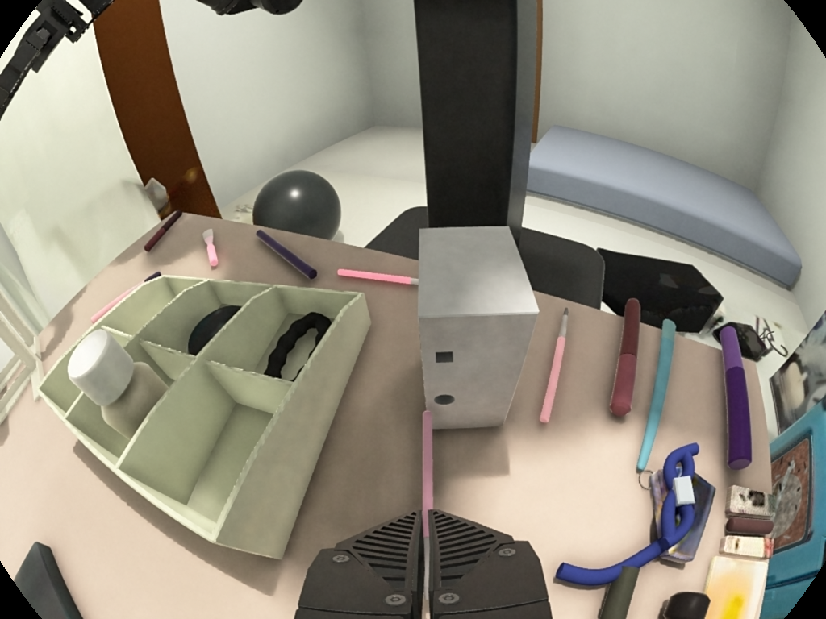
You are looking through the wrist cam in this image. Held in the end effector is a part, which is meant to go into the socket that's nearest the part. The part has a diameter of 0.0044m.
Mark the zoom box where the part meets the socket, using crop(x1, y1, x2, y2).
crop(370, 370, 470, 470)
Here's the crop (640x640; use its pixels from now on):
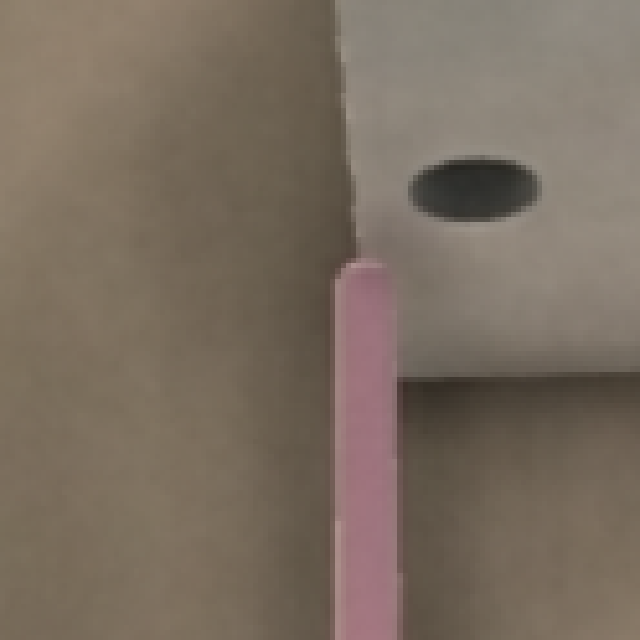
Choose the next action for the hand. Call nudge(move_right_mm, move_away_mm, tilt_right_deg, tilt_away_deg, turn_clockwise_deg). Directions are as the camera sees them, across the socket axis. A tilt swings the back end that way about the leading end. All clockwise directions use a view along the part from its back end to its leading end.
nudge(8.4, -8.1, 0, -1, 0)
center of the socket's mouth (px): (474, 190)
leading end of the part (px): (366, 269)
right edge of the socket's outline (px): (541, 188)
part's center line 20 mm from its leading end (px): (367, 506)
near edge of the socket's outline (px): (475, 157)
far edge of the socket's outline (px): (473, 222)
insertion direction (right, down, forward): [0.03, -0.71, 0.71]
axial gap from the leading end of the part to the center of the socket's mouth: 2 mm
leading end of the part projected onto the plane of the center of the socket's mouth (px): (366, 242)
